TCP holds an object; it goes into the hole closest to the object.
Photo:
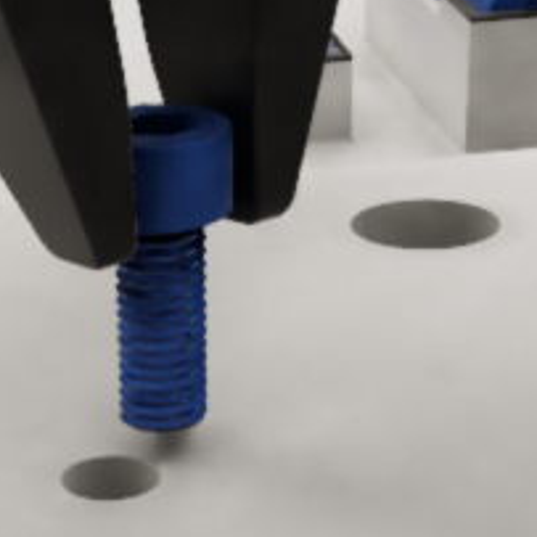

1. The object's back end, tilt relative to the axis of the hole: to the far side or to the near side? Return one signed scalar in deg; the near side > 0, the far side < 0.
0.0
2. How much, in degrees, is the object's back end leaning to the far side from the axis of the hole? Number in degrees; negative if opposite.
0.0
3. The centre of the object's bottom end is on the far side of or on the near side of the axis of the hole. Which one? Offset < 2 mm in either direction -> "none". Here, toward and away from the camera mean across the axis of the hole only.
Far side
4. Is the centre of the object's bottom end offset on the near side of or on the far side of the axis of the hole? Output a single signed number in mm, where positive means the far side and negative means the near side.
6.7
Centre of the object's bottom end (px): x=163, y=416
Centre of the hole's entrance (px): x=110, y=476
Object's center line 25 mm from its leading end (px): x=157, y=158
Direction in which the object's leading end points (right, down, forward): [0.07, 0.88, 0.46]
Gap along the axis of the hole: 2.8 mm
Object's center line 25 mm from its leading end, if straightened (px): x=157, y=158
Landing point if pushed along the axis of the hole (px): x=164, y=443
